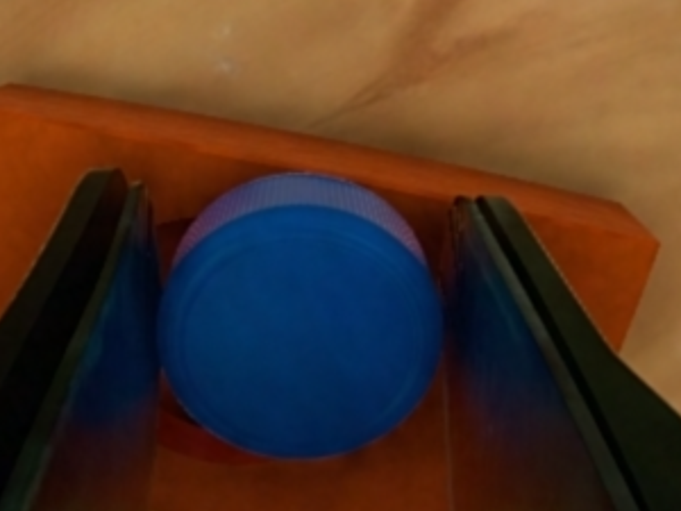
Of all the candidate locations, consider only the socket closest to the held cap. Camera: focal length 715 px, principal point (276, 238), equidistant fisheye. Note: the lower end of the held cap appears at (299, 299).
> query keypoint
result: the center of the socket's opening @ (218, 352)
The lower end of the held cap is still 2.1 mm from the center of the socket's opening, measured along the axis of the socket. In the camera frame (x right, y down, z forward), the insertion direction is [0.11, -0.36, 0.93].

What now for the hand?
Tilt the held cap's rear end 4.8° left, pivoting on its leading end. Move the held cap 7.5 mm left and 11.4 mm away from the camera. Then guide it straight in.

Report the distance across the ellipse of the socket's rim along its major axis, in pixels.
285 px

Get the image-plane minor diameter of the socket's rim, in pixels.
241 px

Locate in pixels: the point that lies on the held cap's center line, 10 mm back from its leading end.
(299, 341)

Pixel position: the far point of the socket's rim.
(190, 457)

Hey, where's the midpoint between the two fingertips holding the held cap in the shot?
(299, 319)

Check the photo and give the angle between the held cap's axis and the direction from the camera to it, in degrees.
25.7°

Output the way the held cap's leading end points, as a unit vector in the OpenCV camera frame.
[0.03, -0.35, 0.93]

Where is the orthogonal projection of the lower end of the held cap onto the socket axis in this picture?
(215, 361)

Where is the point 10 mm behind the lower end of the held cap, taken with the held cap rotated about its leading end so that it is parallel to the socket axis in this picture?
(291, 341)
